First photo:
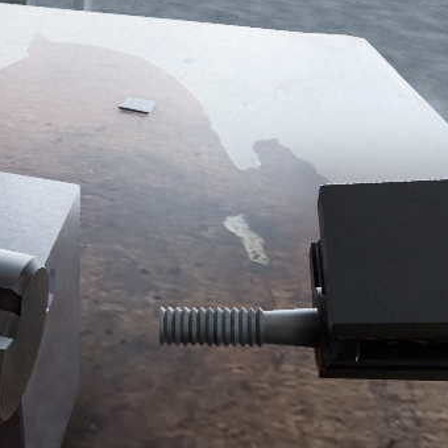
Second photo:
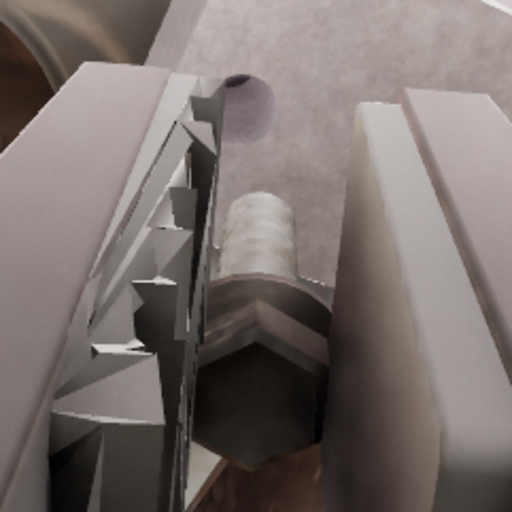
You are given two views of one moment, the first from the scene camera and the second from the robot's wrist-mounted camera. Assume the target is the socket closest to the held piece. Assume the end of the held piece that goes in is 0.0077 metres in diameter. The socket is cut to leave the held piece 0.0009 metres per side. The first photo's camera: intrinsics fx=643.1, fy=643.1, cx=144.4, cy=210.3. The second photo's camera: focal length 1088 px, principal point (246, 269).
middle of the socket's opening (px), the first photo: (49, 290)
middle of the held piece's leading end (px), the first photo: (161, 326)
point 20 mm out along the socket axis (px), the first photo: (144, 308)
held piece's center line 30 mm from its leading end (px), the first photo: (316, 328)
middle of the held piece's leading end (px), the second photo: (259, 226)
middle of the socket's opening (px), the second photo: (240, 110)
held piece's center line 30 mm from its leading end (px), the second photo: (254, 360)
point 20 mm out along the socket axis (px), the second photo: (258, 184)
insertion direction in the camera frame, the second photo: [-0.10, -0.52, 0.85]
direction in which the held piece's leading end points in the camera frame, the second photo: [0.02, -0.40, 0.92]
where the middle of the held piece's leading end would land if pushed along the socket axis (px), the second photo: (238, 133)
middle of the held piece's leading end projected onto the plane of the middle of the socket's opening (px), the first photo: (44, 304)
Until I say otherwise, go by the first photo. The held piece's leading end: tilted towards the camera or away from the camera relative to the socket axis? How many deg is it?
away, 4 deg
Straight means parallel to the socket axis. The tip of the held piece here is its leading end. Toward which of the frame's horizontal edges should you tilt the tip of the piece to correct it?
Toward the top edge
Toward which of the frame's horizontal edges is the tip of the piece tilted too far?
Toward the bottom edge
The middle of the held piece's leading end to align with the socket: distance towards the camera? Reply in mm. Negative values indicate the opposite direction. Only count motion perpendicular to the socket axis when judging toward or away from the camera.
-1
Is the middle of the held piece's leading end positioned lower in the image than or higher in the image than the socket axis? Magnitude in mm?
lower, 3 mm
